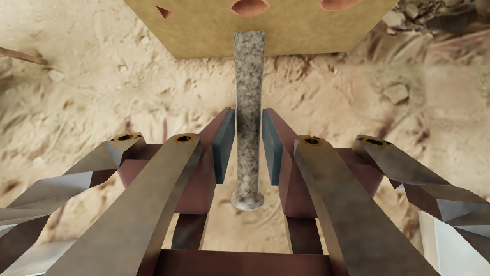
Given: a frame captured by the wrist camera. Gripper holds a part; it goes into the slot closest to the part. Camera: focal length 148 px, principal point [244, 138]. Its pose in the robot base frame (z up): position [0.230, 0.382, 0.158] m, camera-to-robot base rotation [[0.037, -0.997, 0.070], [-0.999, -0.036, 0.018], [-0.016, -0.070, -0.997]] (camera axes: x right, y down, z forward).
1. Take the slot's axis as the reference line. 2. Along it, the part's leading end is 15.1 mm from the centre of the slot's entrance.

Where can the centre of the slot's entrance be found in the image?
[249, 7]
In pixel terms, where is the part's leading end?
[249, 31]
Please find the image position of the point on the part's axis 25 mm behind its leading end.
[248, 67]
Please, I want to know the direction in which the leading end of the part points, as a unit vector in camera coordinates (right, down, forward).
[0.01, -1.00, -0.09]
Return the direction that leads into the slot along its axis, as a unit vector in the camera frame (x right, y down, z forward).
[0.00, -1.00, 0.07]
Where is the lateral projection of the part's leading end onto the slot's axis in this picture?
[249, 27]
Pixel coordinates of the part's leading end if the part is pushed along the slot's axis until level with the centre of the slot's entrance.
[249, 12]
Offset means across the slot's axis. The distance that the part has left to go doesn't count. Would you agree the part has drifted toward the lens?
No
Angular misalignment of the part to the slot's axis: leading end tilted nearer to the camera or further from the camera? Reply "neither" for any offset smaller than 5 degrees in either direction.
Nearer
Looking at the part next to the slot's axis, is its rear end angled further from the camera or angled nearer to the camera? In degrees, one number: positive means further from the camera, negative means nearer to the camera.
9
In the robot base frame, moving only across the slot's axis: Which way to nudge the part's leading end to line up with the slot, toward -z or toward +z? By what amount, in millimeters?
4.0 mm +z
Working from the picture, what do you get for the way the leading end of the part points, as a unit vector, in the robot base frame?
[0.99, 0.03, 0.16]
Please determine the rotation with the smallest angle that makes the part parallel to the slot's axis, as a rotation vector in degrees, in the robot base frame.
[0, 9, 1]
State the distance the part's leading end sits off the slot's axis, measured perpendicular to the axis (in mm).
4.0
